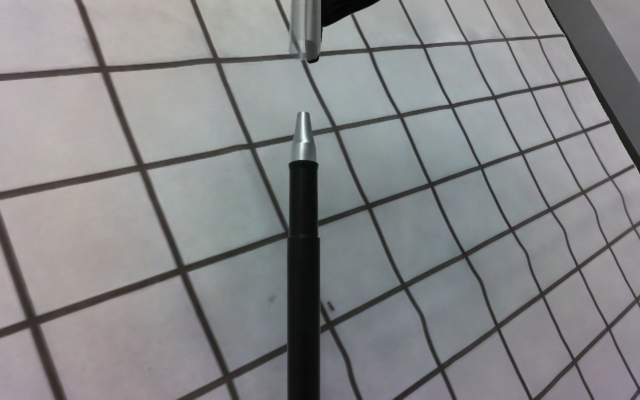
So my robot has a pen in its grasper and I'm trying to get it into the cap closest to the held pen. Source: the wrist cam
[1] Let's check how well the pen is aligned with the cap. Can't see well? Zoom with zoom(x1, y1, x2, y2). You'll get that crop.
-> zoom(150, 0, 390, 240)
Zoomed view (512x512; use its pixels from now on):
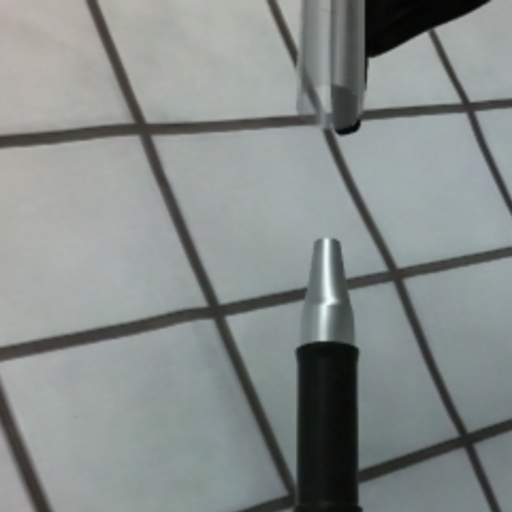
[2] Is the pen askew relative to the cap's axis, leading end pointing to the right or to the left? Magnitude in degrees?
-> 1° left
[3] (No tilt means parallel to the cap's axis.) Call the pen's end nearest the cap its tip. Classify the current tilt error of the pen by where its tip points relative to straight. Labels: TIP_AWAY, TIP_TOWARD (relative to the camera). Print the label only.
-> TIP_TOWARD
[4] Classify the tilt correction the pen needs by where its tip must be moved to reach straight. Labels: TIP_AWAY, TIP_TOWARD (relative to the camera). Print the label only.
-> TIP_AWAY
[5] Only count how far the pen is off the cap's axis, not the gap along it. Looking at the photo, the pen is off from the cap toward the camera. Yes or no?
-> No
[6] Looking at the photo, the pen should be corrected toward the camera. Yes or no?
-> Yes
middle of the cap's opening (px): x=329, y=107
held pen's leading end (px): x=327, y=240
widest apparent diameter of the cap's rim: 63 px
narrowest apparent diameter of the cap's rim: 43 px
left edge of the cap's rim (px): x=298, y=107
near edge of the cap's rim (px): x=330, y=85
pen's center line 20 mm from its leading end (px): x=327, y=383
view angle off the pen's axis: 70°
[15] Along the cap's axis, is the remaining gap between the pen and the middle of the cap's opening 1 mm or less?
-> no
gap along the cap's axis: 21.9 mm
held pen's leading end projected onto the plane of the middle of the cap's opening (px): x=329, y=115
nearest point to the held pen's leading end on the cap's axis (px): x=327, y=234
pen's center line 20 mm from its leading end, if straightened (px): x=324, y=369
